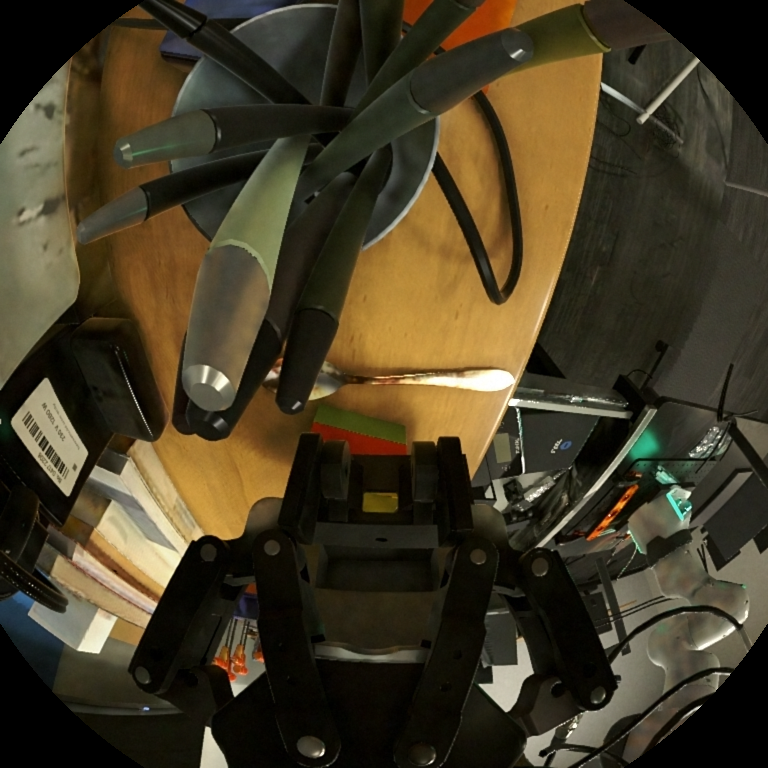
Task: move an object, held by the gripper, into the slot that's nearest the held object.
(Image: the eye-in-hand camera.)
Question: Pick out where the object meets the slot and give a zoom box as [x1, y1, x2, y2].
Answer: [280, 400, 510, 630]
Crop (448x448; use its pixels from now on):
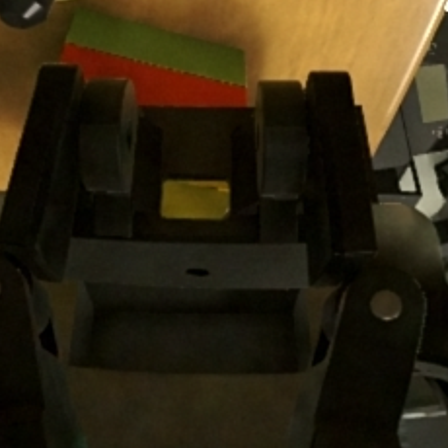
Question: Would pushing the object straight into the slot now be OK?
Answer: Not yet. Swing the object's tail end 7 deg further from the camera, pivoting on its leading end. Move the object 3.5 mm to the left and 4.6 mm nearer to the camera. Then slide it straight in.
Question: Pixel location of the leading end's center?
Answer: (199, 227)
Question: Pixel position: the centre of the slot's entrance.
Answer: (190, 325)
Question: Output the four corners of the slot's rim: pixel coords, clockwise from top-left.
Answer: (80, 273), (304, 276), (313, 372), (67, 367)
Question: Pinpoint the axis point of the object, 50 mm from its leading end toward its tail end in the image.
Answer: (192, 120)
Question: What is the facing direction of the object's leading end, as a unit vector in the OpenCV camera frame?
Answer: [0.02, 0.75, 0.67]
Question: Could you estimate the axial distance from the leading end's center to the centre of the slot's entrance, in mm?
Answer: 58.1 mm
